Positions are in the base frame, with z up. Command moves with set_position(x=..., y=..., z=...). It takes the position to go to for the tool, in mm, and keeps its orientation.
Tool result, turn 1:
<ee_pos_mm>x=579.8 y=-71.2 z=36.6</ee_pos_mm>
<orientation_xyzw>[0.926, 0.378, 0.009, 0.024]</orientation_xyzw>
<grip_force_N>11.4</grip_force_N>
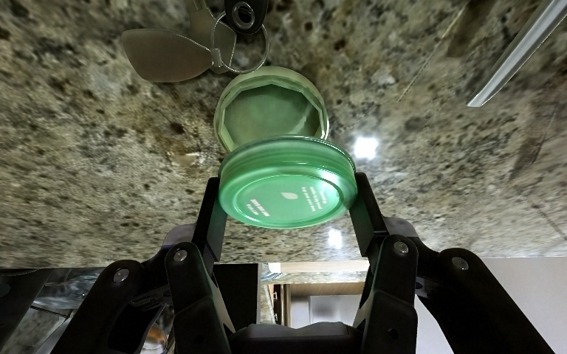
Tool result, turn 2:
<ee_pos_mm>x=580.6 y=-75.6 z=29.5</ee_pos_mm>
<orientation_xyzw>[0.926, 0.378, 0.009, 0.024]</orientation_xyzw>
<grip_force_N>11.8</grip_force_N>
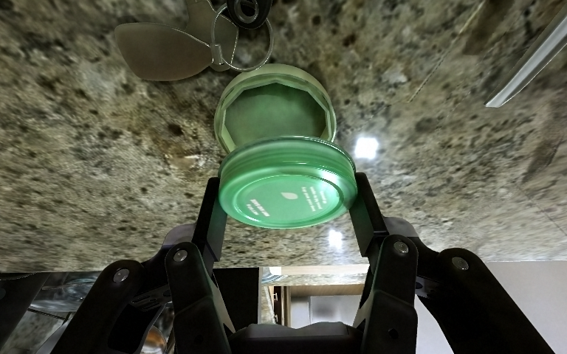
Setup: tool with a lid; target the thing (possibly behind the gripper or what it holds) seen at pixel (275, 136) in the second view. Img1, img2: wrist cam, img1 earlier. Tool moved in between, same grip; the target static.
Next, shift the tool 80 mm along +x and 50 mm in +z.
set_position(x=660.6, y=-75.6, z=79.5)
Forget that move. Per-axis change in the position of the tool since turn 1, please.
x=0.8 y=-4.4 z=-7.1
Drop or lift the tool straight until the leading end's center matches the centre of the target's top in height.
set_position(x=580.6, y=-75.6, z=8.9)
